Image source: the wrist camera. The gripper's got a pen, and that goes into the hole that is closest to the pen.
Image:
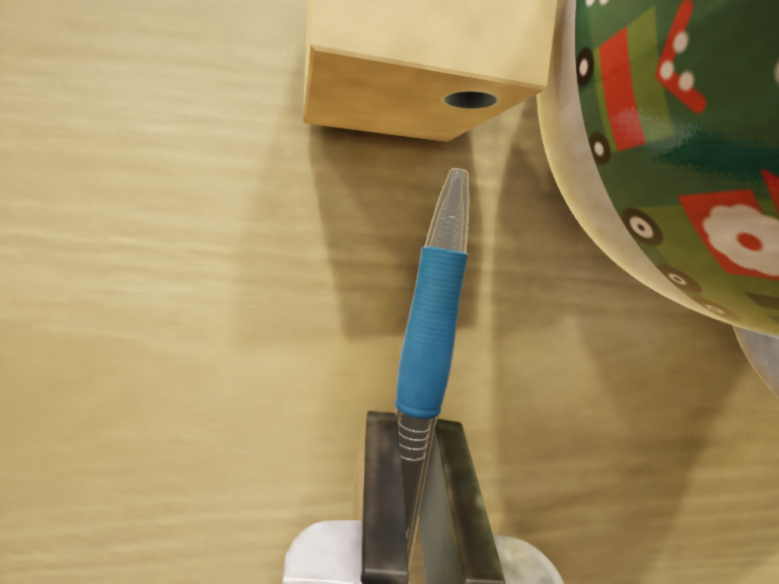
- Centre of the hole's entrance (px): (470,100)
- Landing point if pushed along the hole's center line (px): (464,112)
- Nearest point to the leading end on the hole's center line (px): (464,164)
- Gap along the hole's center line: 11.7 mm
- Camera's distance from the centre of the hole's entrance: 8.6 cm
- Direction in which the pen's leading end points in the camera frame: [0.17, -0.98, -0.12]
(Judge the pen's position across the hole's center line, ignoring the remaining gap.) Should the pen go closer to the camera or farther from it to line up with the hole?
Closer
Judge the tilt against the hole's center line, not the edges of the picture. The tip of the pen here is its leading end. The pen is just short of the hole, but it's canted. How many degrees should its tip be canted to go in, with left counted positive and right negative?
+5°
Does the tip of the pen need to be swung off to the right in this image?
No.
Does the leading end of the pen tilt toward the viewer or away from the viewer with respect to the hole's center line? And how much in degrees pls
Away, 3°
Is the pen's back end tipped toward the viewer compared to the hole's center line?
Yes
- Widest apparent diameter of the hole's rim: 53 px
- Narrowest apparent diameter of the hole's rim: 17 px
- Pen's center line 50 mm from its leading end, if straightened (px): (438,393)
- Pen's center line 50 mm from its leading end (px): (417,393)
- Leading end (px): (459,170)
